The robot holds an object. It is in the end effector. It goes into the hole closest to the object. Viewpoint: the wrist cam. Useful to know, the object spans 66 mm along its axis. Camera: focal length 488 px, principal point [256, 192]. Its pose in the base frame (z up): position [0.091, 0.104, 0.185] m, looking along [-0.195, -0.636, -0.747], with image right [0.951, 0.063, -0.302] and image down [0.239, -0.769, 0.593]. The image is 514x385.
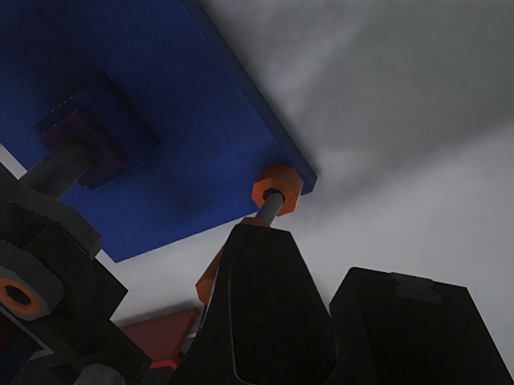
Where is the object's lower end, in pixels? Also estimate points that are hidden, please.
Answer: [278, 196]

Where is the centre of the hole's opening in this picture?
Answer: [273, 197]

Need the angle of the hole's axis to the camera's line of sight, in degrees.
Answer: 41.4 degrees

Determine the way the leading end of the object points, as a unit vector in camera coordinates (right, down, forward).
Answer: [0.34, -0.48, 0.81]

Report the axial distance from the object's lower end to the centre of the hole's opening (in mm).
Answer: 2.8 mm

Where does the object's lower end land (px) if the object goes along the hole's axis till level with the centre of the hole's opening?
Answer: [280, 192]

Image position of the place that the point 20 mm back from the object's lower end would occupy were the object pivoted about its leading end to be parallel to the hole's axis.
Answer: [264, 226]

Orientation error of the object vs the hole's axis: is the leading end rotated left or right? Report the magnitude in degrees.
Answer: Right, 4.6 degrees

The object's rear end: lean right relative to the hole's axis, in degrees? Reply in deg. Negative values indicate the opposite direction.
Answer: -4.6

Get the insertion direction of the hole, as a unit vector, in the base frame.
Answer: [0.00, 0.00, -1.00]

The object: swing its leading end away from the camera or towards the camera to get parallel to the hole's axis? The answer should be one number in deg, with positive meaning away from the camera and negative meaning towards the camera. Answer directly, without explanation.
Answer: -6.0

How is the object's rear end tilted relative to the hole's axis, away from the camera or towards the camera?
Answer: Towards

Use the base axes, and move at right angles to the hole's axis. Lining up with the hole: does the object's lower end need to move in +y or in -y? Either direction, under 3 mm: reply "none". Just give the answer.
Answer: -y

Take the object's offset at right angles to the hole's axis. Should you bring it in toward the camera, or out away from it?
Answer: Out away from it

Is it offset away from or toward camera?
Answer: Toward

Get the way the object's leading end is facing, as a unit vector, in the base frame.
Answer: [0.05, -0.12, -0.99]

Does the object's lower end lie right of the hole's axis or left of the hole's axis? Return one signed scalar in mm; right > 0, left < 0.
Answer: 1.5

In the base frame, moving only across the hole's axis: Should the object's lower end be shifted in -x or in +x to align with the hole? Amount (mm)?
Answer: -x, 2.5 mm
